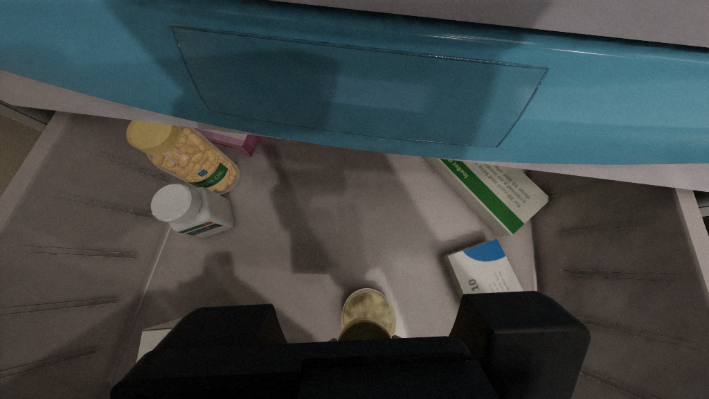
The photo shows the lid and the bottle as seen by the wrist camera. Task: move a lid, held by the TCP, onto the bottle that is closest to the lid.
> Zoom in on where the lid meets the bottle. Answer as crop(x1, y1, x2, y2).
crop(310, 260, 440, 390)
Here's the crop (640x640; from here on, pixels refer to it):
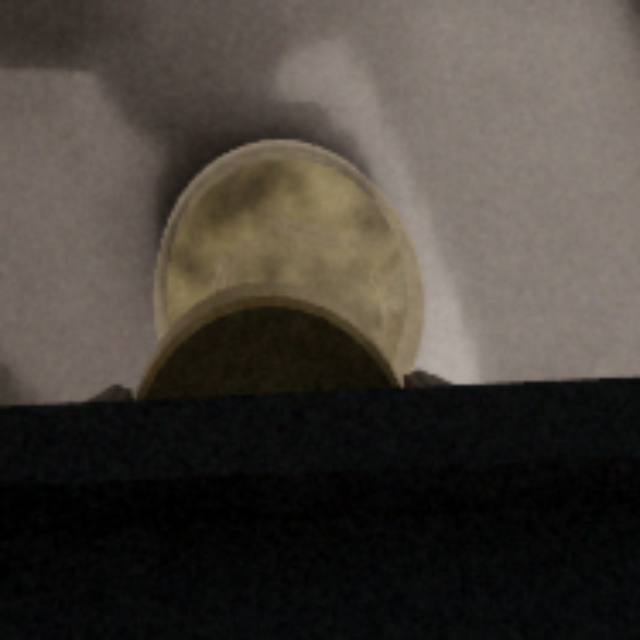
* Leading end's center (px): x=269, y=435
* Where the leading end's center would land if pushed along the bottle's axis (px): x=261, y=384

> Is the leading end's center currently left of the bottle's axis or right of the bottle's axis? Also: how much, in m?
Left, 0.0078 m

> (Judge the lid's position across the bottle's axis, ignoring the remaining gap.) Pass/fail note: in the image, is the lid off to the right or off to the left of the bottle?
Off to the left

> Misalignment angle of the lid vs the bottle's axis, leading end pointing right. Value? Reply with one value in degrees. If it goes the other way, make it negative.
+1

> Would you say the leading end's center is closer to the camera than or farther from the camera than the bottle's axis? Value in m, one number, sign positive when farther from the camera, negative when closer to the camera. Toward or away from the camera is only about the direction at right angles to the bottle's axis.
+0.0050

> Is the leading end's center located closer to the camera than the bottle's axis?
No

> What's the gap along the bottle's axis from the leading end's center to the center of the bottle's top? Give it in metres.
Can't tell exactly when looking along the axis: probably 0.0170 to 0.0380 m. A look from the side would settle it.
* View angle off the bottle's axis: 14°
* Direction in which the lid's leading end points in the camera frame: [0.01, 0.30, 0.95]
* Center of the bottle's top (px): x=302, y=334
